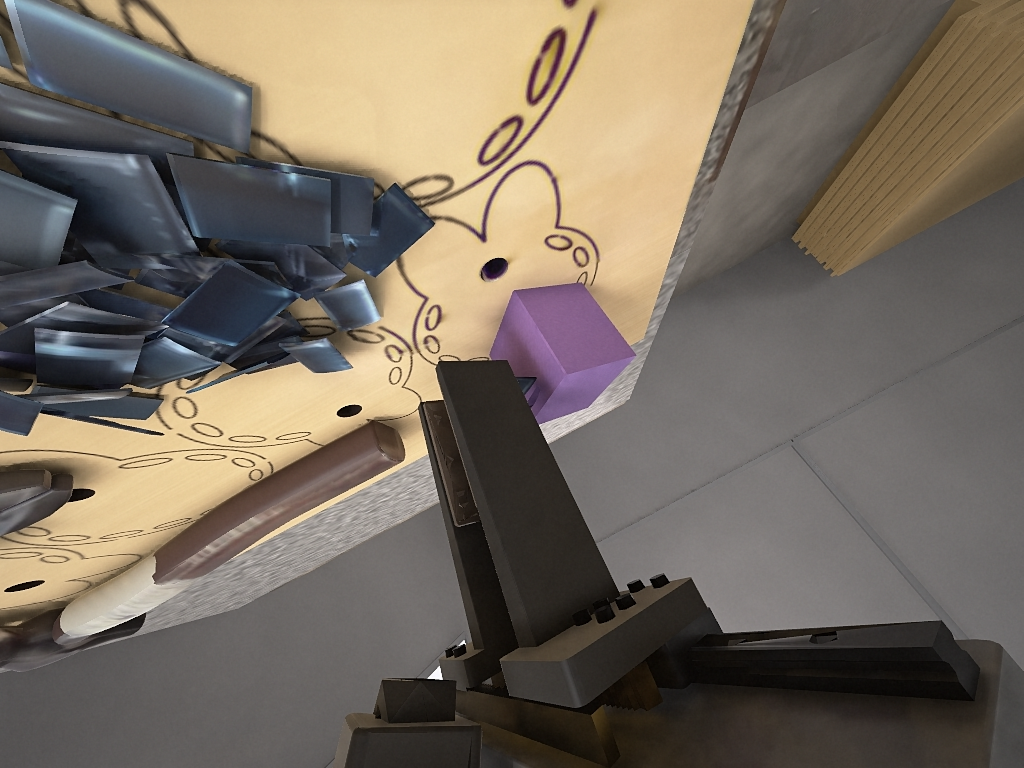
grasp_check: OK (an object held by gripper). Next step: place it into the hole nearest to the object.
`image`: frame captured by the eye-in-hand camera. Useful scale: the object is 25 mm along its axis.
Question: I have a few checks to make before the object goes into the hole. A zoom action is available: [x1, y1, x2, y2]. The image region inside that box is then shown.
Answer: [470, 340, 570, 440]
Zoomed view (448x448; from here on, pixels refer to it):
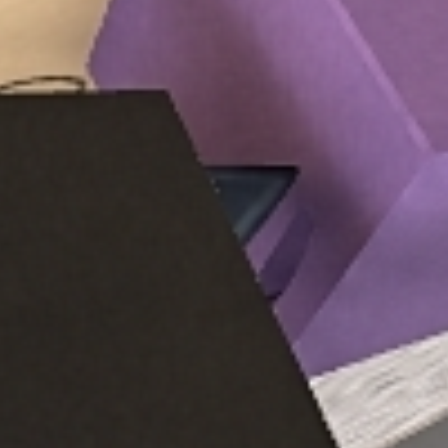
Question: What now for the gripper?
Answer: Tilt the object's tail end 13° toward the bottom of the picture and 3° to the far side, pivoting on its leading end. Move the object 4.9 mm toward the bottom of the picture and 1.6 mm to the far side. Then push it straight in.
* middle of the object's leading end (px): (260, 220)
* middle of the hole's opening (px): (278, 272)
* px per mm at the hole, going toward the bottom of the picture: 11.0
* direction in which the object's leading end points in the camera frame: [0.87, 0.00, 0.49]
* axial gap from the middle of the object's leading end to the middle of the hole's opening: 1.2 mm
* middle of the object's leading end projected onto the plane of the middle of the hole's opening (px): (271, 217)
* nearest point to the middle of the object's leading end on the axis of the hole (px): (267, 275)
